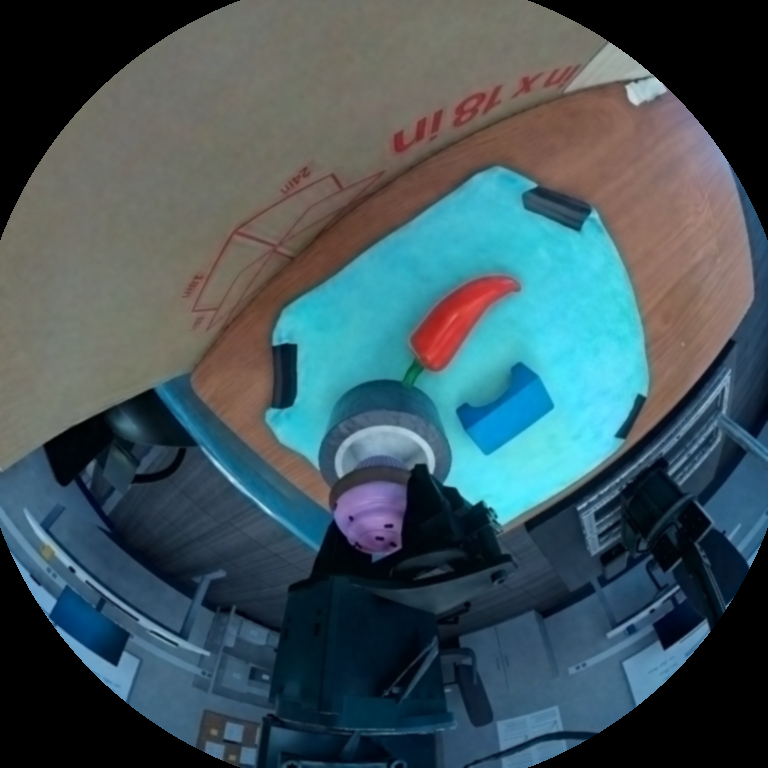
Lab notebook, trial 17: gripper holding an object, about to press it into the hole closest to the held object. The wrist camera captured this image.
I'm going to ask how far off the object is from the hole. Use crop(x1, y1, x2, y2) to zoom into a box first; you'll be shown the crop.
crop(240, 350, 470, 580)
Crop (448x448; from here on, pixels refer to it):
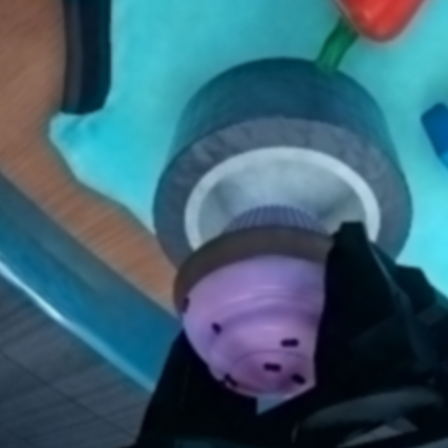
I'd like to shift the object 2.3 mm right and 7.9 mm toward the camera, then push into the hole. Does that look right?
Not yet. That move goes the wrong way. Move the object 2.3 mm right and 7.9 mm away from the camera. Then push it straight in.
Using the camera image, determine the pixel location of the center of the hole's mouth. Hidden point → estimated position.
(282, 228)
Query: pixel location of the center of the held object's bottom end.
(274, 243)
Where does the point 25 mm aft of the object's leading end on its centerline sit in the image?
(274, 308)
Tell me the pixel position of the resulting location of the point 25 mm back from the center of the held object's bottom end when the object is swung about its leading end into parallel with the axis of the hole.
(274, 309)
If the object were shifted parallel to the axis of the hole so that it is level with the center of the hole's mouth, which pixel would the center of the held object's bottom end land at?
(275, 209)
